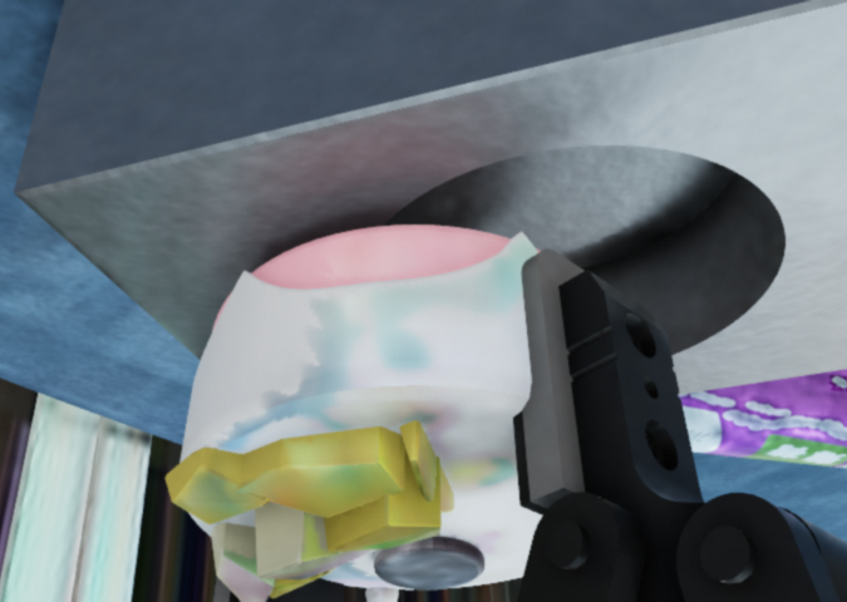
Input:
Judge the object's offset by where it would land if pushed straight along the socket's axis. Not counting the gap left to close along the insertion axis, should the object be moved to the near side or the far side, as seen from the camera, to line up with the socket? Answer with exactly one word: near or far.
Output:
near
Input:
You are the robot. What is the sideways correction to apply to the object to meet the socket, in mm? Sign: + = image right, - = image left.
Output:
+27 mm
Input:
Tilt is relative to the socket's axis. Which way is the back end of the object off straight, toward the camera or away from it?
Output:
Toward the camera, by 5°.
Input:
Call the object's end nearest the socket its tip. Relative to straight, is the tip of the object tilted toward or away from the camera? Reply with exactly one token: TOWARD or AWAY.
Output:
AWAY
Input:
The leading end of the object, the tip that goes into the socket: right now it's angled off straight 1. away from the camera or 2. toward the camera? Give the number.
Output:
1
